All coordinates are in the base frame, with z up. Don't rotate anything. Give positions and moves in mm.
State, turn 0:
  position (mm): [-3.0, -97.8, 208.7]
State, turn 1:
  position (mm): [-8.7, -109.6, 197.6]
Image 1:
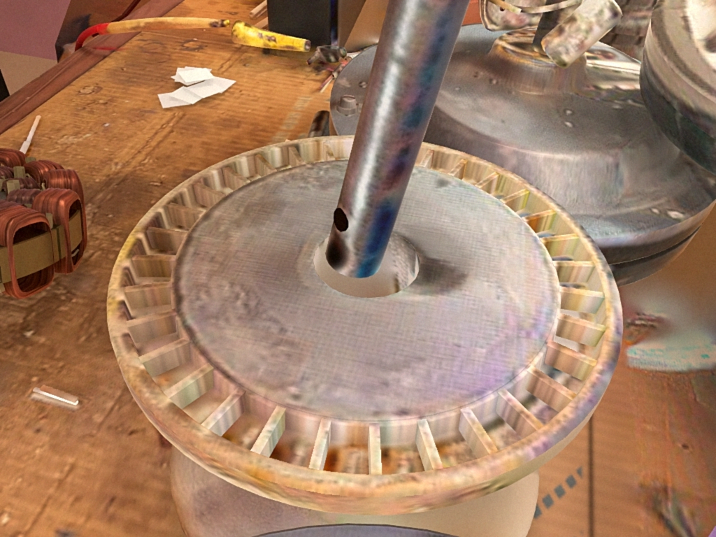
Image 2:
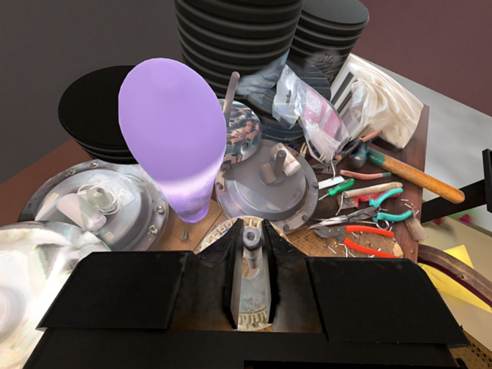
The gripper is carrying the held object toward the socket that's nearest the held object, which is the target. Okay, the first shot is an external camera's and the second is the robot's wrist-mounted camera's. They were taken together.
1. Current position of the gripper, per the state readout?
[-8.7, -109.6, 197.6]
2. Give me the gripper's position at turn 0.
[-3.0, -97.8, 208.7]
